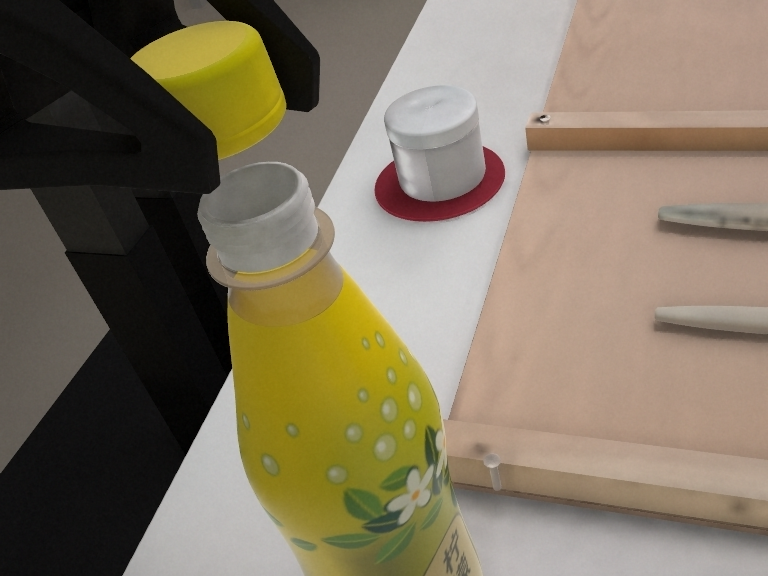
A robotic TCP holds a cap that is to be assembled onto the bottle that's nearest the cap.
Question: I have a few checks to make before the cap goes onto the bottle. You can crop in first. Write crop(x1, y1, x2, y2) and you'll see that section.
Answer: crop(20, 0, 370, 350)
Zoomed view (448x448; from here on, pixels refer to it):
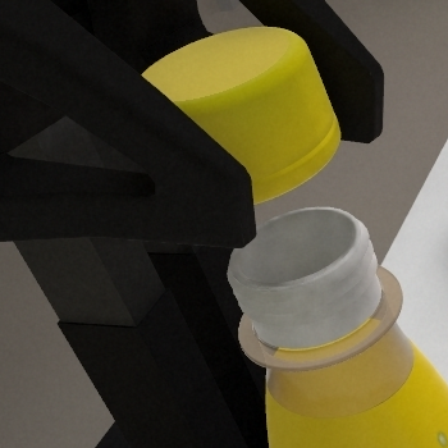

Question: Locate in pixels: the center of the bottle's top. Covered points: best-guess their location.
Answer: (294, 245)

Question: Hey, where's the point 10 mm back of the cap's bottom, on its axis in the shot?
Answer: (232, 108)

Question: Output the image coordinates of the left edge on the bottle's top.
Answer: (227, 270)

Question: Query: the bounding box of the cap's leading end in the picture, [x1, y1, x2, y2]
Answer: [165, 115, 342, 214]

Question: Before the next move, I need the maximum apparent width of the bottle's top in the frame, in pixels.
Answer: 139

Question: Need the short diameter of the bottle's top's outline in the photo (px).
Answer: 73

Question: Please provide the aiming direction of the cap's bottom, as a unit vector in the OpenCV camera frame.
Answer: [0.22, 0.75, 0.63]

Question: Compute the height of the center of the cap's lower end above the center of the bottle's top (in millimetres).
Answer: 19

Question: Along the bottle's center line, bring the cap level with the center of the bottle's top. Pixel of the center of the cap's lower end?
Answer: (289, 254)

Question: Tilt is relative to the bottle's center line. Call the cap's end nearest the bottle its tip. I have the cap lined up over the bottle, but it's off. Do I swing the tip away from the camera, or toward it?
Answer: Away from the camera.

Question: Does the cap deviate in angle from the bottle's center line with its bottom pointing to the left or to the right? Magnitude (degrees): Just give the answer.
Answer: 1 degree right

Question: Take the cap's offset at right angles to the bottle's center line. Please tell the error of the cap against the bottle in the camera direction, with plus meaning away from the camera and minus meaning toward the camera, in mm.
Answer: -2 mm
